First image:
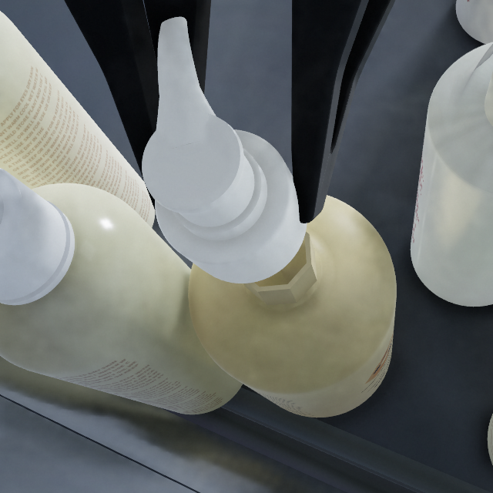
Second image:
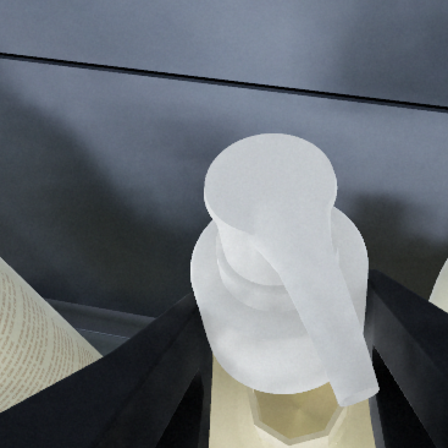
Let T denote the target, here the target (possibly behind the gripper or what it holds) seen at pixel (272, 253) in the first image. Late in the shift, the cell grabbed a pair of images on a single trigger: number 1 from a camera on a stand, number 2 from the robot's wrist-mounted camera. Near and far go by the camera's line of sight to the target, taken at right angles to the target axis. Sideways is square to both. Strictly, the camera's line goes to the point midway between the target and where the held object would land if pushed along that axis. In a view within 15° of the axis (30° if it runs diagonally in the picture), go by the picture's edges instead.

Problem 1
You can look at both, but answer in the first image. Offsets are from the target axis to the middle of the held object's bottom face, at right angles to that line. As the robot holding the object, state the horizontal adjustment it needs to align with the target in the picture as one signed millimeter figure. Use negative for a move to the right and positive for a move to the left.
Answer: -3 mm
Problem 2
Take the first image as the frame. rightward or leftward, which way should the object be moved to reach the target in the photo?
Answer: rightward
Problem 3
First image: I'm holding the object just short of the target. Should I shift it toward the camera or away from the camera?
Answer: I should shift it away from the camera.
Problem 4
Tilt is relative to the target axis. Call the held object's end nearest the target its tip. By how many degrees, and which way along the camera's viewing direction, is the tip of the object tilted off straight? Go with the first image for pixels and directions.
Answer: 5° away from the camera
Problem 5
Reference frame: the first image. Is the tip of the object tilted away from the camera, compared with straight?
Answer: Yes
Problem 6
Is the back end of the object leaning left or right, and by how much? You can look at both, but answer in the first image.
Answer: Left, 4°
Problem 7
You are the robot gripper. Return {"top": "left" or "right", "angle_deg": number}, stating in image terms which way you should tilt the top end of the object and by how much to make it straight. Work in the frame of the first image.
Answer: {"top": "right", "angle_deg": 4}
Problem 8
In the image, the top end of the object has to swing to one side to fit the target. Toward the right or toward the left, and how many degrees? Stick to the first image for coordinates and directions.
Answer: Toward the right, 4°
